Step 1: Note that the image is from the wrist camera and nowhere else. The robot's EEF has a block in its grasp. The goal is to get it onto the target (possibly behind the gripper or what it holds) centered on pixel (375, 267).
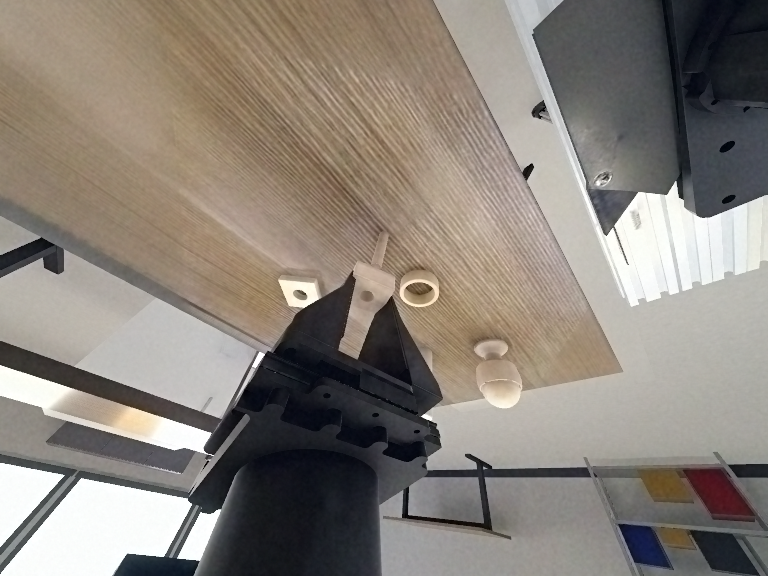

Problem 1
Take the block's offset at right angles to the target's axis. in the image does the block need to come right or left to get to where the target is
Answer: right
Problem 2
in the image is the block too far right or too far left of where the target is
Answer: too far left
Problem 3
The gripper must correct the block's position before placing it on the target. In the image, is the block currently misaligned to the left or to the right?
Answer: To the left
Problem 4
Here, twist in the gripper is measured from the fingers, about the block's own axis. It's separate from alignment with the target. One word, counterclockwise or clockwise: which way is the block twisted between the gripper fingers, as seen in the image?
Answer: counterclockwise
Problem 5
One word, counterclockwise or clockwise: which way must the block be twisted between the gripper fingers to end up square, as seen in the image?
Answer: clockwise
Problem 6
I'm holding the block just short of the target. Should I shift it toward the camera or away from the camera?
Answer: I should shift it toward the camera.
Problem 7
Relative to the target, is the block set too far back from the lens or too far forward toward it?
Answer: Too far back from the lens, 3 mm.
